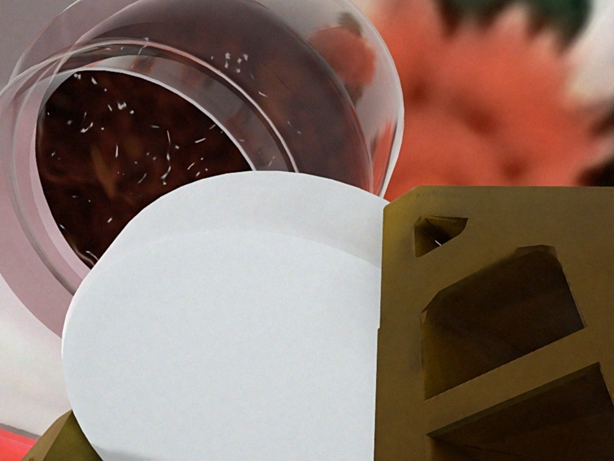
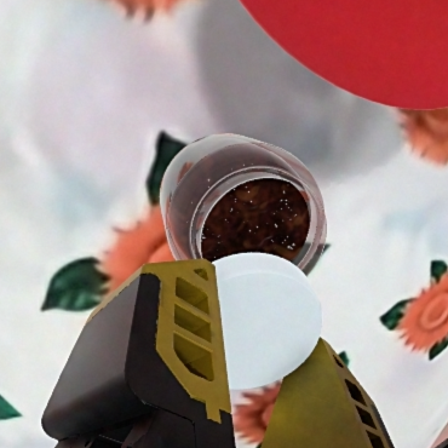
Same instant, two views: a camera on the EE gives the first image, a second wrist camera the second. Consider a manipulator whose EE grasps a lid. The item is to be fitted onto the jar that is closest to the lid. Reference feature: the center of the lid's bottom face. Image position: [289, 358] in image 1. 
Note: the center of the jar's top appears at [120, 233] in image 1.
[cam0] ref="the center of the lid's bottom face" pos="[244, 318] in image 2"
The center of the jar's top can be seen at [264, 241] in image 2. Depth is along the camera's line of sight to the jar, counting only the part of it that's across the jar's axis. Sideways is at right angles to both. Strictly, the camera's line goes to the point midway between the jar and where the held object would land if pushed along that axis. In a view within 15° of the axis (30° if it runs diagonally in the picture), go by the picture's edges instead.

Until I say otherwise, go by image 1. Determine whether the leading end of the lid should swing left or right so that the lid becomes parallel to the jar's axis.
Right

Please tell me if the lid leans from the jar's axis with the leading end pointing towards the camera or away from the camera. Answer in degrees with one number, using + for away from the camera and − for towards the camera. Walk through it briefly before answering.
Leading end at [289, 358]
10 mm back along its center line: [272, 411]
If it were straight, that would be at [266, 405]
The difference has a component of 1.9 px away from the camera
At about 6.12 px/mm, that's 1.9 / 6.12 = 0.3 mm
Its back end leans asin(0.3 / 10) = 2° that way, so its leading end points towards the camera
=> -2
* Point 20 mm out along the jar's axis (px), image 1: [35, 303]
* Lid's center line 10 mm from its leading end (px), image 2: [250, 335]
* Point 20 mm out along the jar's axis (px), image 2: [284, 263]
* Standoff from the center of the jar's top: 5.4 mm
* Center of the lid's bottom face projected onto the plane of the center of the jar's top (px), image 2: [241, 311]
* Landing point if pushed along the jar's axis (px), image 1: [300, 337]
